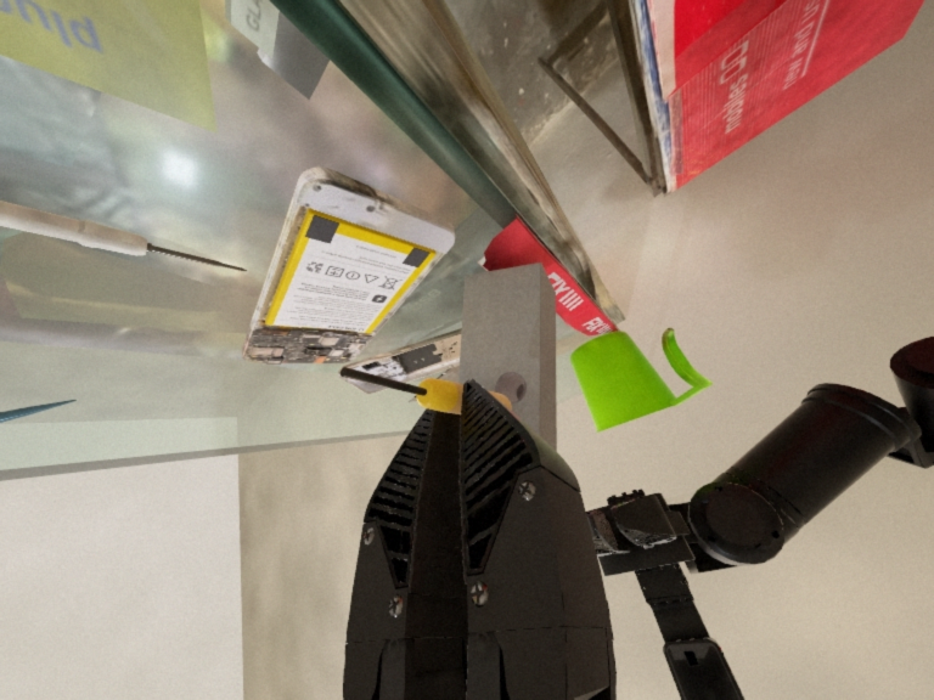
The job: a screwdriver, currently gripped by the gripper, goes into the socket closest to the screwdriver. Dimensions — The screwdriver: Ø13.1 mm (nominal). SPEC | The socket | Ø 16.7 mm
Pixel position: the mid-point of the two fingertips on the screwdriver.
[461, 389]
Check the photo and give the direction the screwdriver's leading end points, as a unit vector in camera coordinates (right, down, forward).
[0.55, 0.24, 0.80]
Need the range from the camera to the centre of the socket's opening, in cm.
18.0 cm
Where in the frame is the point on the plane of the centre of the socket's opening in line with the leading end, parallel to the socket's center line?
[513, 408]
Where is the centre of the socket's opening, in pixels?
[510, 387]
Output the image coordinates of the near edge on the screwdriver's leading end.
[512, 409]
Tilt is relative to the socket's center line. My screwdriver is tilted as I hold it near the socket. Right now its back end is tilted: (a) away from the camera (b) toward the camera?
a
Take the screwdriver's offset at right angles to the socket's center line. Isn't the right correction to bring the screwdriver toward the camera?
No
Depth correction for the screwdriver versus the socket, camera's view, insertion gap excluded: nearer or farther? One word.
farther
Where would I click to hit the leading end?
[502, 407]
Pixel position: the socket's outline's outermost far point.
[497, 384]
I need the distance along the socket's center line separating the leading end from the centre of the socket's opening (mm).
17.2 mm
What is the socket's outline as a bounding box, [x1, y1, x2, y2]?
[497, 373, 524, 401]
